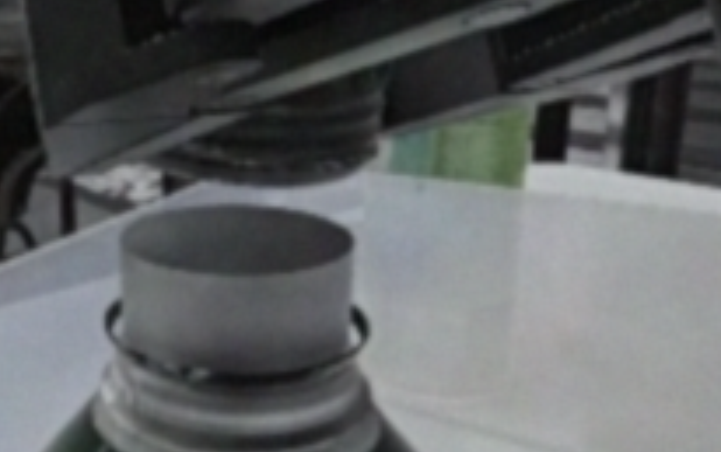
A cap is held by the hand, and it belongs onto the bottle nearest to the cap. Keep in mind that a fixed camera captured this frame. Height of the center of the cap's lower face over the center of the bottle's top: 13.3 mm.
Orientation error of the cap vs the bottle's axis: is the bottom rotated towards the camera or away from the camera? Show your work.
If it were straight, the cap would be seen about 78° from end-on
It's seen about 74° from end-on
Its upper end leans 78 - 74 = 4° towards the camera, so its bottom points away from the camera
=> away

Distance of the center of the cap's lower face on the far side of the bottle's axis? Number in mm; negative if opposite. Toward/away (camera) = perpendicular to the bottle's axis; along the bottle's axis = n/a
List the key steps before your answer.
Bottom at (233, 146), bottle at (233, 235)
Gap along the axis ≈ 13.3 mm
Pushed straight on, it lands at (233, 235)
Its miss has a component of 0.1 px away from the camera
Scale that way ≈ 2.11 px/mm
Offset = 0.1 / 2.11 = 0.0 mm
=> 0.0

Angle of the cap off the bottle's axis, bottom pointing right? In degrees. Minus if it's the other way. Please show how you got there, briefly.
Bottom at (233, 146)
10 mm back along its center line: (242, 78)
If it were straight, that would be at (233, 77)
The difference has a component of 8.7 px right
At about 7.31 px/mm, that's 8.7 / 7.31 = 1.2 mm
Its upper end leans asin(1.2 / 10) = 7° that way, so its bottom points left
=> -7

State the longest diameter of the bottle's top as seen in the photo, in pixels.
235 px

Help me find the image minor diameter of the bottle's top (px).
72 px

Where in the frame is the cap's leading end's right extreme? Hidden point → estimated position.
(371, 161)
